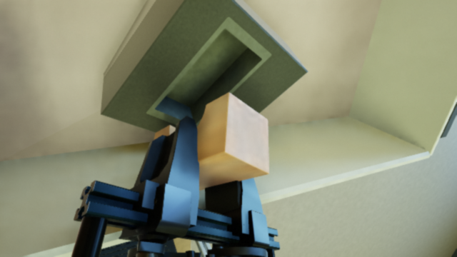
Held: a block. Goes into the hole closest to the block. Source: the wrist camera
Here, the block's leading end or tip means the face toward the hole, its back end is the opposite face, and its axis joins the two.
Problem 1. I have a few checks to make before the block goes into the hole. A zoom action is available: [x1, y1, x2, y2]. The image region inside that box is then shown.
[90, 0, 310, 220]
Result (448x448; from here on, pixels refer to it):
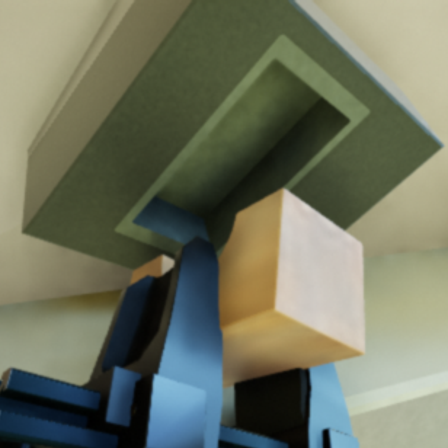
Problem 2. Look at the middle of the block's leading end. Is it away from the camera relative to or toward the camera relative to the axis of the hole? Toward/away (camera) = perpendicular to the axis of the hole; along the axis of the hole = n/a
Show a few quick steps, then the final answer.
Leading end at x=239, y=257, hole at x=238, y=172
Gap along the axis ≈ 21.8 mm
Pushed straight in, it lands at x=224, y=203
Its miss has a component of 25.4 px away from the camera
Scale that way ≈ 2.61 px/mm
Offset = 25.4 / 2.61 = 9.7 mm
Final answer: Away
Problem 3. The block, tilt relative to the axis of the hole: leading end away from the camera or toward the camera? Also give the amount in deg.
Toward, 7 deg
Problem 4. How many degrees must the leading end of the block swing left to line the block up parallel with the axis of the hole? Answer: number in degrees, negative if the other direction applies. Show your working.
Leading end at x=239, y=257
20 mm back along its center line: x=231, y=326
If it were straight, that would be at x=256, y=317
The difference has a component of 27.4 px left
At about 4.07 px/mm, that's 27.4 / 4.07 = 6.7 mm
Its back end leans asin(6.7 / 20) = 20° that way, so its leading end points right
Final answer: 20
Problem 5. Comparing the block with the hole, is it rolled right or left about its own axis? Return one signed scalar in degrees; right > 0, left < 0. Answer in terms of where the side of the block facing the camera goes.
1
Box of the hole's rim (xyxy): [131, 57, 351, 255]
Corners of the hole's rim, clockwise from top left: x=274, y=57, x=351, y=120, x=213, y=255, x=131, y=222
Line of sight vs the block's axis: 60 deg
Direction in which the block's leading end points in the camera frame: [0.06, -0.86, 0.50]
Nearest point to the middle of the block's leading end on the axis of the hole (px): x=256, y=226
